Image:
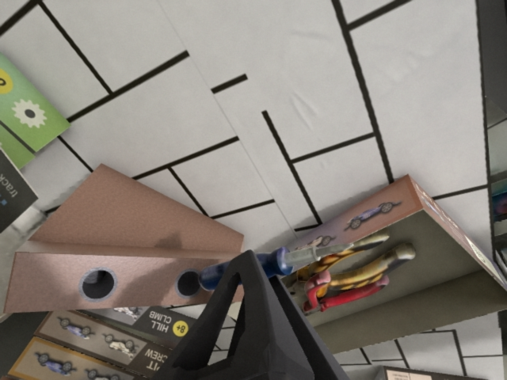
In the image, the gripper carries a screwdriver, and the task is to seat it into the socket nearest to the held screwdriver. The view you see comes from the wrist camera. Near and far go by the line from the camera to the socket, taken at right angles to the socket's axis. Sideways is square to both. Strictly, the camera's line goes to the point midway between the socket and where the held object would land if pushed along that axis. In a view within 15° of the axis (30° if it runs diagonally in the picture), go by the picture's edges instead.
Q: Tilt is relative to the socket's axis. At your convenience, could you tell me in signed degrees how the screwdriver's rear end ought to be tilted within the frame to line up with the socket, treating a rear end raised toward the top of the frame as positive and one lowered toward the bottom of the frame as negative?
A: -24°
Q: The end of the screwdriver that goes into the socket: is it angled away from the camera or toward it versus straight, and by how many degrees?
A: Toward the camera, 5°
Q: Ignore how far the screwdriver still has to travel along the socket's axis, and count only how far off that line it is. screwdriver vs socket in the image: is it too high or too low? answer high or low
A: high
